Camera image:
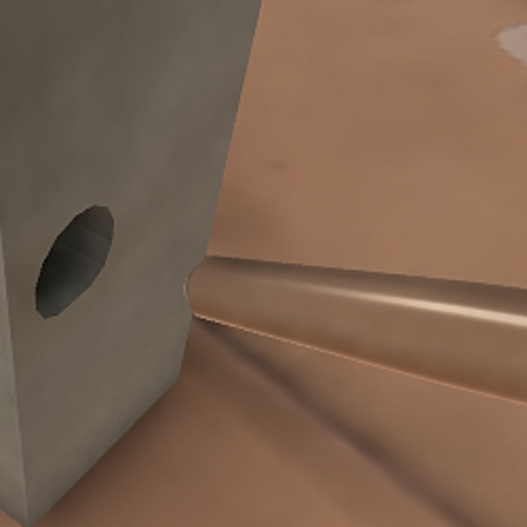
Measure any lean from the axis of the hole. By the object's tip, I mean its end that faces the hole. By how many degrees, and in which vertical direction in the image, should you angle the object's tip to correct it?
14° up
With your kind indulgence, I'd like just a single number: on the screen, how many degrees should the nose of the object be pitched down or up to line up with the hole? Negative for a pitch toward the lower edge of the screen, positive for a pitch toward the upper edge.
+14°
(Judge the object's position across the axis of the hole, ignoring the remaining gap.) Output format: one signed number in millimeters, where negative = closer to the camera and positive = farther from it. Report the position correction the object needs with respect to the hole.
1.5
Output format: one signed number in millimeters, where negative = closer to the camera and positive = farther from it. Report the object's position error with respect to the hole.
-1.5
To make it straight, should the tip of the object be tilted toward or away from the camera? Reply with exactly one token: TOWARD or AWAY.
TOWARD
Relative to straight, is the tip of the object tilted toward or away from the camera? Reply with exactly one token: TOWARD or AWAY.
AWAY
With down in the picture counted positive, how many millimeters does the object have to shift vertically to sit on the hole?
3.3 mm
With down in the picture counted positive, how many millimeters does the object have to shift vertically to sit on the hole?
3.3 mm
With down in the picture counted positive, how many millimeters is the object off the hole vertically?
-3.3 mm
